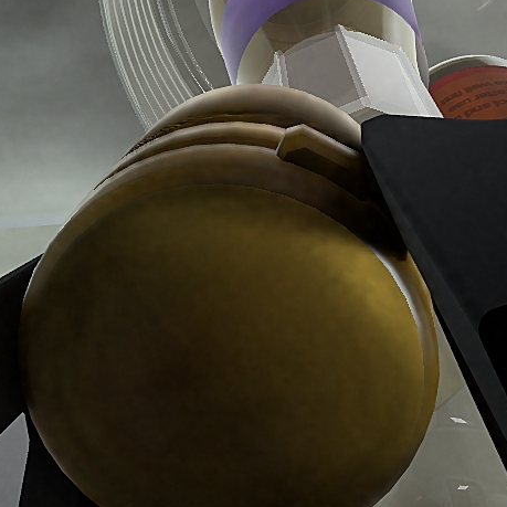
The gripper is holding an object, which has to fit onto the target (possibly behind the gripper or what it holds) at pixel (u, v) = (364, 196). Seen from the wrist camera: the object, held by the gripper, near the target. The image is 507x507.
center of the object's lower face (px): (258, 222)
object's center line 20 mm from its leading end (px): (240, 298)
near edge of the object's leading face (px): (235, 83)
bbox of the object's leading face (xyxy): [118, 82, 402, 352]
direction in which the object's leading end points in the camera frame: [0.09, -0.20, 0.98]
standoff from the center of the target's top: 9.5 mm
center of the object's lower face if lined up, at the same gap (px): (376, 236)
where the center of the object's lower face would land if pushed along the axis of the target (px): (256, 183)
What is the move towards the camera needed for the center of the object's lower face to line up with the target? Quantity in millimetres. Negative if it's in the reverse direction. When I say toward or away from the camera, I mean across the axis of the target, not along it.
-4.5
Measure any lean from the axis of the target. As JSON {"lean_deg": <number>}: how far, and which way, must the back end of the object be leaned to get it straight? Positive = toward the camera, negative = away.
{"lean_deg": -12}
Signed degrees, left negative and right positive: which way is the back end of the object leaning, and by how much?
-4°
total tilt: 13°
